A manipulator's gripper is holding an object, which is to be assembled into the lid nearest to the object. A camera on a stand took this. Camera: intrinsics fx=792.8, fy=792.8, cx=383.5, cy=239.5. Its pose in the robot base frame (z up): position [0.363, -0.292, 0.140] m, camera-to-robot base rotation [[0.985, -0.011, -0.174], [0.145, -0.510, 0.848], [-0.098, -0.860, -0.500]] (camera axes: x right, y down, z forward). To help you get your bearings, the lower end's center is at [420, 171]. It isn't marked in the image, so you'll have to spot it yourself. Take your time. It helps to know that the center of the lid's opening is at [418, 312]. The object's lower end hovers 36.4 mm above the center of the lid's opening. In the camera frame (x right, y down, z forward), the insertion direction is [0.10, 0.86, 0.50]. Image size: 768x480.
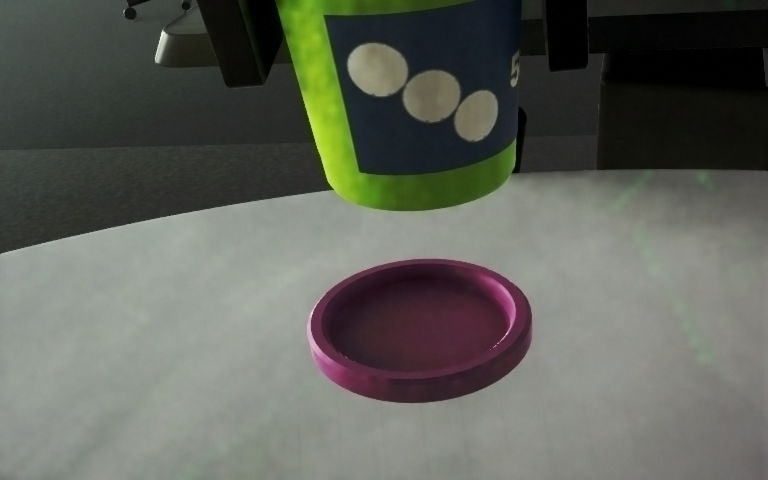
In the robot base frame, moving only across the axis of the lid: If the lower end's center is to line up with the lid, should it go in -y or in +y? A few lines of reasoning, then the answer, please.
Move right ≈ -3.2 mm, along [0.99, 0.15, 0.00]
Move away from the camera ≈ 2.7 mm, along [-0.15, 0.99, 0.00]
y: -3.2 × 0.15 + 2.7 × 0.99 = 2.2 mm
=> +y
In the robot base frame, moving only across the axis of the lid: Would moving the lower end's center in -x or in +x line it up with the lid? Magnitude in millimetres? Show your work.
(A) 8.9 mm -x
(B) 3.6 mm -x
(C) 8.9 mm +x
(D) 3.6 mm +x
Move right ≈ -3.2 mm, along [0.99, 0.15, 0.00]
Move away from the camera ≈ 2.7 mm, along [-0.15, 0.99, 0.00]
x: -3.2 × 0.99 + 2.7 × -0.15 = -3.6 mm
=> B
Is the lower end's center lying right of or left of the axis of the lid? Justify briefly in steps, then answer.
Lower end at [420, 171], lid at [418, 312]
Gap along the axis ≈ 36.4 mm
Pushed straight in, it lands at [432, 318]
Its miss has a component of 14.2 px right
Scale that way ≈ 4.42 px/mm
Offset = 14.2 / 4.42 = 3.2 mm
=> Right
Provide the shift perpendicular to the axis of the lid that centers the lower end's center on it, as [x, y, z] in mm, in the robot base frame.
[-3.6, 2.2, 0.0]
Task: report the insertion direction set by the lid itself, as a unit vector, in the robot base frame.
[0.00, 0.00, -1.00]
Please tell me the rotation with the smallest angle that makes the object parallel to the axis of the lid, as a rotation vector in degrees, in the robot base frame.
[1, 0, 0]
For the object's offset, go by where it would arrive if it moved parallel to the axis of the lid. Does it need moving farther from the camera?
Yes.
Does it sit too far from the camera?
No.
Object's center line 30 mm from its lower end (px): [408, 23]
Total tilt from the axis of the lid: 1°
